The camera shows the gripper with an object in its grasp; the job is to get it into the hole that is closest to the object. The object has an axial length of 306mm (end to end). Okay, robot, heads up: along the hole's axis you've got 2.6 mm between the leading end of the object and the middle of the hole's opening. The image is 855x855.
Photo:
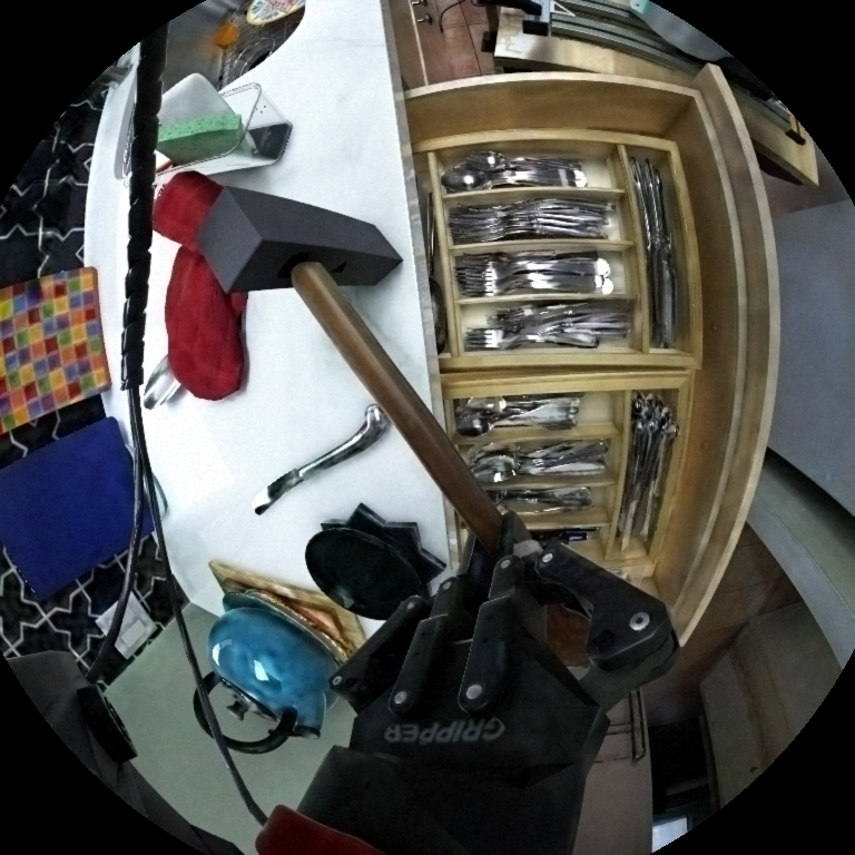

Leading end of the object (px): [301, 268]
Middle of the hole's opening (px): [292, 266]
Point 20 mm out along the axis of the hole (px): [314, 296]
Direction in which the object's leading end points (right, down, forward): [-0.58, -0.80, -0.16]
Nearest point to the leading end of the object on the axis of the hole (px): [295, 269]
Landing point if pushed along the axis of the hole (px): [299, 264]
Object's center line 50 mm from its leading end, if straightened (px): [361, 349]
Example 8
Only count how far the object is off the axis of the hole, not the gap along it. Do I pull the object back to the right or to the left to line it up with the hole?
left
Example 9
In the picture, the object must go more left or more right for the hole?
More left
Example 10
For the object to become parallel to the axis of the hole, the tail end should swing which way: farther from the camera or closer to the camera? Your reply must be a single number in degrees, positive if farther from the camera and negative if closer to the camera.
-1
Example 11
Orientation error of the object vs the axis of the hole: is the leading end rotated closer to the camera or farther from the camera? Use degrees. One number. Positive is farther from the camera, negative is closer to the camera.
-1
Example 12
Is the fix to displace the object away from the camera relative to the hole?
No
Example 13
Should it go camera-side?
Yes.
